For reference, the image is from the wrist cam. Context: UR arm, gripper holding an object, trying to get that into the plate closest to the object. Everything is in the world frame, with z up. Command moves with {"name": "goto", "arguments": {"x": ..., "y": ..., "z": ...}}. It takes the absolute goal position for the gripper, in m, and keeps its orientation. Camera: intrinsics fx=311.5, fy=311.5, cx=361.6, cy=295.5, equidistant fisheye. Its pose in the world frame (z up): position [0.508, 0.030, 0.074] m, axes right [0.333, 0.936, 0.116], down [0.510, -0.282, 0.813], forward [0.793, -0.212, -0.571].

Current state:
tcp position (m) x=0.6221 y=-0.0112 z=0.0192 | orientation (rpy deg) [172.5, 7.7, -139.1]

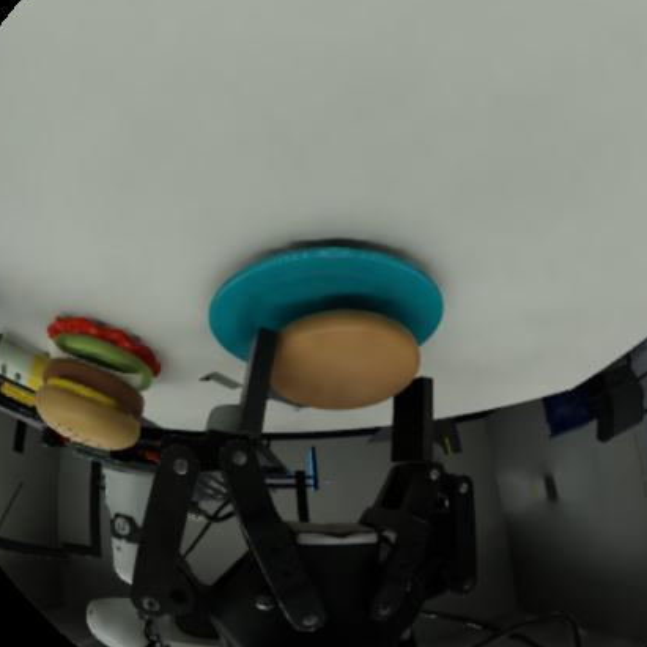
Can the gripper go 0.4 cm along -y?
{"name": "goto", "arguments": {"x": 0.6221, "y": -0.0152, "z": 0.0192}}
